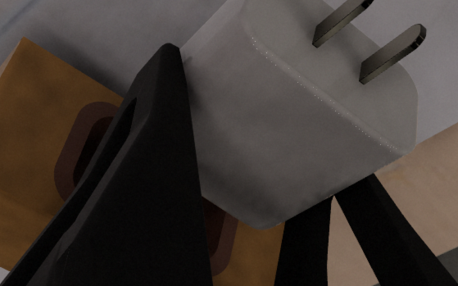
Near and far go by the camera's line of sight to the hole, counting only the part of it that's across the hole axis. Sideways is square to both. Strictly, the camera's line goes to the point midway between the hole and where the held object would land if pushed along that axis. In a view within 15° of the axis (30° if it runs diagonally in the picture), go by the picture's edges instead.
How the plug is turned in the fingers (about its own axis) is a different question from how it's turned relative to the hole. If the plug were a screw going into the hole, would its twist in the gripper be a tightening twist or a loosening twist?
It would be a tightening twist of 13 degrees.
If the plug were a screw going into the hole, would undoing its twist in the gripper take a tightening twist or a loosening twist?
It would take a loosening twist of 13 degrees.
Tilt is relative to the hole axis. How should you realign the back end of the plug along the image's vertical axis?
Tilt it down
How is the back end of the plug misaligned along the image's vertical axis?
Tilted up
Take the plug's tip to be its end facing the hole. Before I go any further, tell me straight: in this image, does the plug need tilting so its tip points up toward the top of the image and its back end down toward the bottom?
Yes
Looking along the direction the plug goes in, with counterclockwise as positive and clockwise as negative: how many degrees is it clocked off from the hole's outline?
-6°
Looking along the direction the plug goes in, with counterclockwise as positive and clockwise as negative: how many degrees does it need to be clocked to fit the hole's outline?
6°
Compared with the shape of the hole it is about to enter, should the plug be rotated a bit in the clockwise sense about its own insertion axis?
No
